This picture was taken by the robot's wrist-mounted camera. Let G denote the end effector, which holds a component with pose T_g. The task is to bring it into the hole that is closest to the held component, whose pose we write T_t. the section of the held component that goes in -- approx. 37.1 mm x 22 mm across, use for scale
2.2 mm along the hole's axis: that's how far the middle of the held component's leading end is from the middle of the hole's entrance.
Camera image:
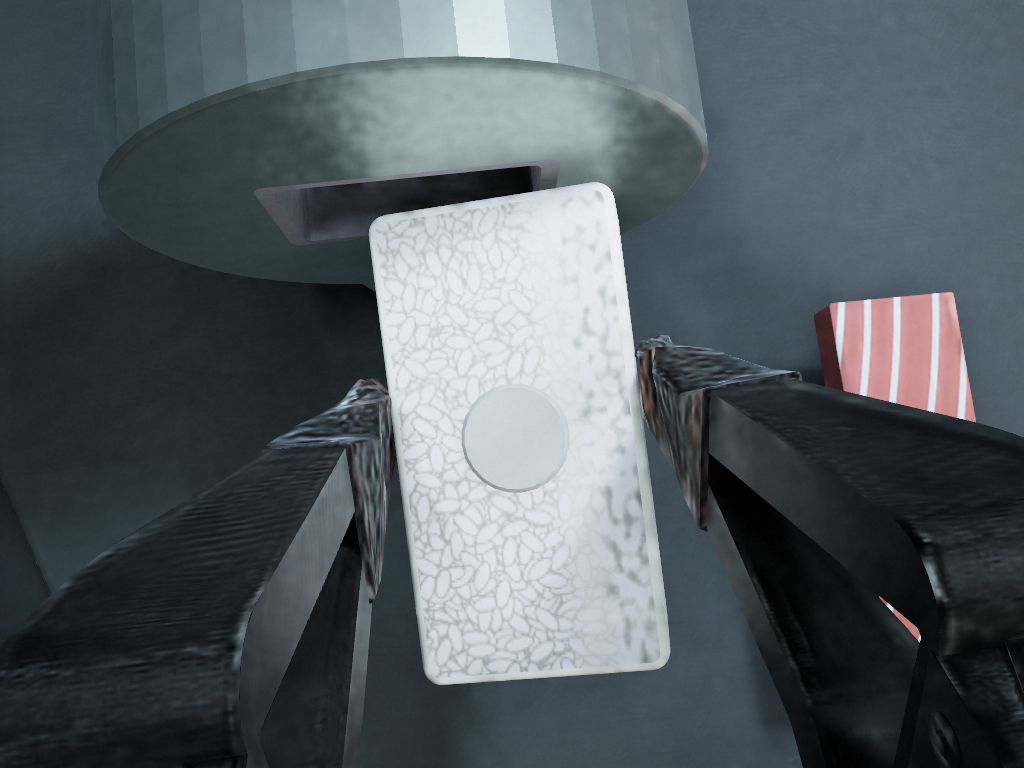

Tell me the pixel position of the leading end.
(497, 210)
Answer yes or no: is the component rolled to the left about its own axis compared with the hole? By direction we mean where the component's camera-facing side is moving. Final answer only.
yes
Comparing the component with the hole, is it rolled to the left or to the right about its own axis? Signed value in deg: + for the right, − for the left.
-10
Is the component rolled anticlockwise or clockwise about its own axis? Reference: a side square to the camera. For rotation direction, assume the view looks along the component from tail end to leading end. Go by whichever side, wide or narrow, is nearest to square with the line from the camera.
anticlockwise
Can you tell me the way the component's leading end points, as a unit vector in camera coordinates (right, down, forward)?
[-0.13, -0.99, 0.01]
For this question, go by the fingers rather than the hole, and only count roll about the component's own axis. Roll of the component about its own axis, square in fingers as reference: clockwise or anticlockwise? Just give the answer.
anticlockwise
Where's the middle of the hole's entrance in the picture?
(415, 206)
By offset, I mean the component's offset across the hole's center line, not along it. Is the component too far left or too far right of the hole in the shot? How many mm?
Right, 13 mm
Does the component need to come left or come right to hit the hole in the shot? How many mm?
Left, 13 mm
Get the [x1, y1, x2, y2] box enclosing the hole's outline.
[272, 164, 541, 241]
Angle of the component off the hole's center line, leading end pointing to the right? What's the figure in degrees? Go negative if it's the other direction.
-1
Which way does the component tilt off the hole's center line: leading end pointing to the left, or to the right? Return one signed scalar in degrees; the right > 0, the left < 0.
-1
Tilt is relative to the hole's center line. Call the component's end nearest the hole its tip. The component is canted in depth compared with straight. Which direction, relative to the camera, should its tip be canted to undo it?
Away from the camera
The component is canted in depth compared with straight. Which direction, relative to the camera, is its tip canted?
Toward the camera
